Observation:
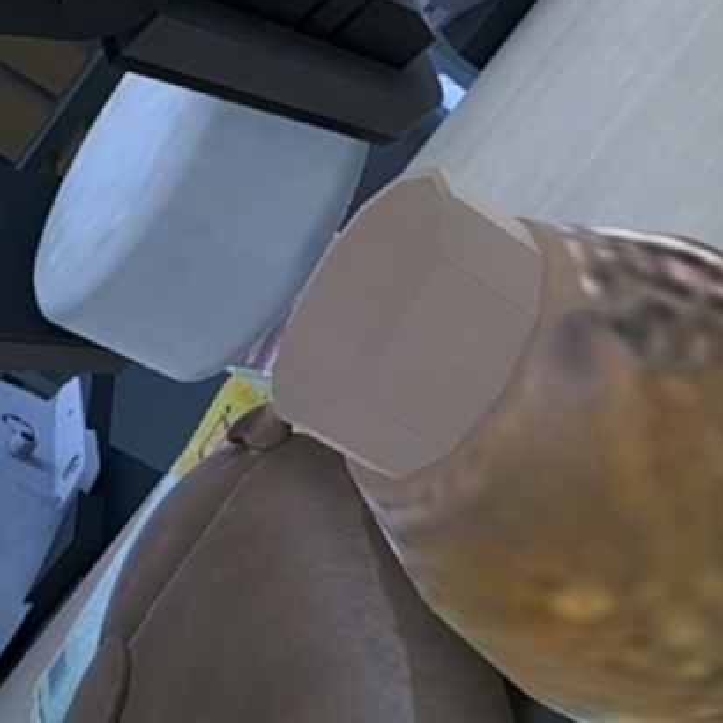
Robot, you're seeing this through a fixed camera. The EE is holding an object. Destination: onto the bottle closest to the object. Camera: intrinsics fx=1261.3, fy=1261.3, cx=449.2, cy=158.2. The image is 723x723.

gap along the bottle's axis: 13.8 mm
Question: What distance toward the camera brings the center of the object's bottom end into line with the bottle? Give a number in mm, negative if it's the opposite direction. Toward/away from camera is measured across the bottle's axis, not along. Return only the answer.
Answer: -1.1
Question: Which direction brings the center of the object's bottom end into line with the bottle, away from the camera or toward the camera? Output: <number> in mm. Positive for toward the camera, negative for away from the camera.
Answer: -1.1
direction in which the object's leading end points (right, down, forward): [0.76, 0.48, 0.45]
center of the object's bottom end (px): (265, 216)
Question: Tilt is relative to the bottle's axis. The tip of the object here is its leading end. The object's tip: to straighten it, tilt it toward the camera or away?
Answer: Toward, by 4°.
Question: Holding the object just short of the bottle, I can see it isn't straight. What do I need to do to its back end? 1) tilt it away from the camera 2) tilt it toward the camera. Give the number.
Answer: 1
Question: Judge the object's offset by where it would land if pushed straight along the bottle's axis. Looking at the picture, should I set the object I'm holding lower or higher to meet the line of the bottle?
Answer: lower
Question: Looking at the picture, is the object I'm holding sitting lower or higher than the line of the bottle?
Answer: higher
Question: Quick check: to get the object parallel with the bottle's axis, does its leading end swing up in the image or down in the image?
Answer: down
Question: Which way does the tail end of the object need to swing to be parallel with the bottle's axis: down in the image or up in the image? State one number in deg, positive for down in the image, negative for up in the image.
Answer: -3
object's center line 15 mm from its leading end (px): (145, 149)
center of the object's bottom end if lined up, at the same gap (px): (255, 226)
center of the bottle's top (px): (355, 288)
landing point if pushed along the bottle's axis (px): (365, 279)
